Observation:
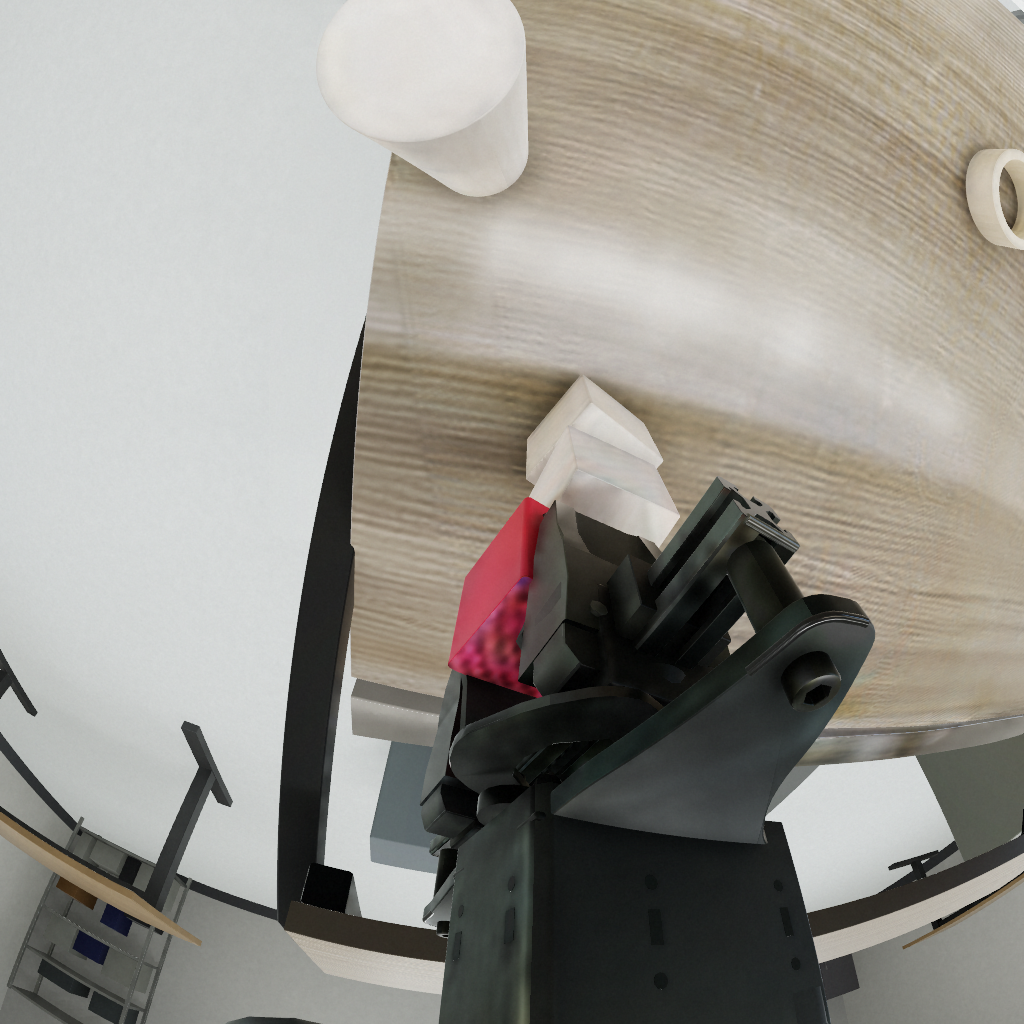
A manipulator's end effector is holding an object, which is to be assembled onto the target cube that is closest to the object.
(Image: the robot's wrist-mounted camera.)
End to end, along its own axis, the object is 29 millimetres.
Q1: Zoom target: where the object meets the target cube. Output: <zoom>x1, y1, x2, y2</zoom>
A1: <zoom>350, 330, 820, 800</zoom>
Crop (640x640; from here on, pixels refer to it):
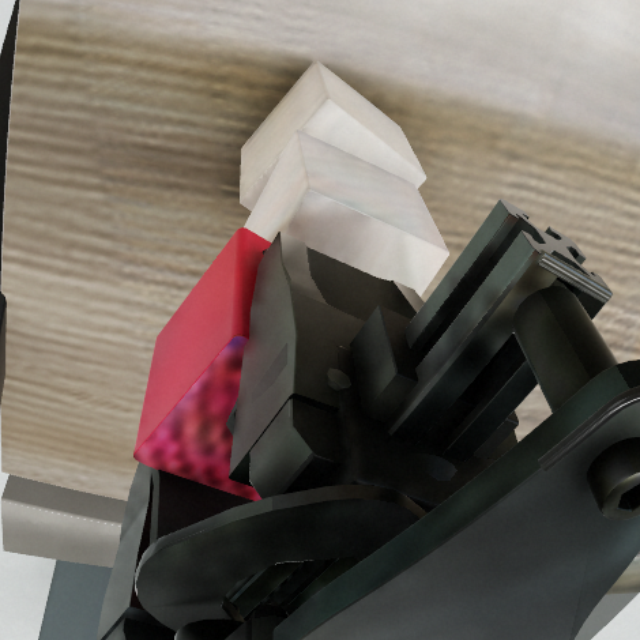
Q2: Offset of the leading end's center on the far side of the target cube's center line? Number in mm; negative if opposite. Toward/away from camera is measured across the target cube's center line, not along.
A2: +2.1
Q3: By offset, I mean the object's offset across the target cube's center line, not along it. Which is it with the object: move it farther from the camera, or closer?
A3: Move it closer to the camera, 2.1 mm.
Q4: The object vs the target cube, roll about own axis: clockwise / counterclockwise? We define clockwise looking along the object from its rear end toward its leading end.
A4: Clockwise
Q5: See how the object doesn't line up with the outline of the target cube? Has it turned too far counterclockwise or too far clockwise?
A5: clockwise
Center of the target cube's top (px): (341, 289)
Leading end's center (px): (264, 323)
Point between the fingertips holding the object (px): (272, 351)
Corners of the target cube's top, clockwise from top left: (308, 189), (452, 254), (368, 373), (232, 322)
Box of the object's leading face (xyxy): [153, 224, 377, 406]
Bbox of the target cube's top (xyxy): [232, 189, 452, 373]
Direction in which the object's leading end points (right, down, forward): [0.03, -0.50, 0.87]
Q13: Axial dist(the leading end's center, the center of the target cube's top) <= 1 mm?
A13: No
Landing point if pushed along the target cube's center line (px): (263, 308)
